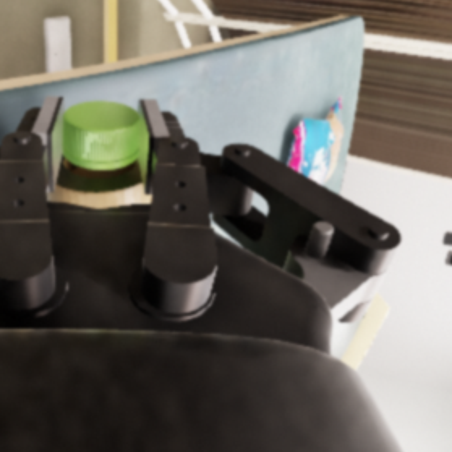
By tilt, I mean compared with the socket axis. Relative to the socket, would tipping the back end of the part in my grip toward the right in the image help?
No

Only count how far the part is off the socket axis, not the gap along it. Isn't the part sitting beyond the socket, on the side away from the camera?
No
